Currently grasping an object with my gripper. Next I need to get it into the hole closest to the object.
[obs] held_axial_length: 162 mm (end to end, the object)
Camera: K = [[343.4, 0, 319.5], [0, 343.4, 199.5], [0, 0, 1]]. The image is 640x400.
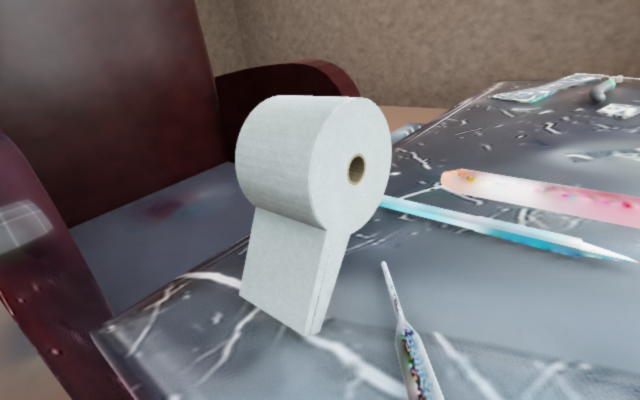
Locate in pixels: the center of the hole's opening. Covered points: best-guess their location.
(356, 169)
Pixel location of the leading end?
(443, 178)
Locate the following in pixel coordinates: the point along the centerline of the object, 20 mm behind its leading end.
(515, 190)
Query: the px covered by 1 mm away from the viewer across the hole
1.5
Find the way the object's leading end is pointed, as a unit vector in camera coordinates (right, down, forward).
[-0.74, -0.21, 0.64]
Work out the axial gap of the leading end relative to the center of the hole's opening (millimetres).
34.0
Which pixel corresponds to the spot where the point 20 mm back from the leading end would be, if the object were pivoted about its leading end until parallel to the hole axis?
(515, 190)
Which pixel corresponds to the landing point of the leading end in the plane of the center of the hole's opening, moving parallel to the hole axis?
(353, 162)
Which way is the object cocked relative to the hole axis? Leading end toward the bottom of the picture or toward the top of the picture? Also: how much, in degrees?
0.1° up
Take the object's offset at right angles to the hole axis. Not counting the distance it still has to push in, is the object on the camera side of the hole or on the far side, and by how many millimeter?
On the camera side, 3.0 mm.
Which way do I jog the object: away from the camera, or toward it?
away
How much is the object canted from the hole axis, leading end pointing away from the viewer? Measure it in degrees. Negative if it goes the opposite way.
+1.5
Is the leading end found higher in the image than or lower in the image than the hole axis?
higher
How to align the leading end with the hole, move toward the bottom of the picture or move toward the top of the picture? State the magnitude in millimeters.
2.4 mm down
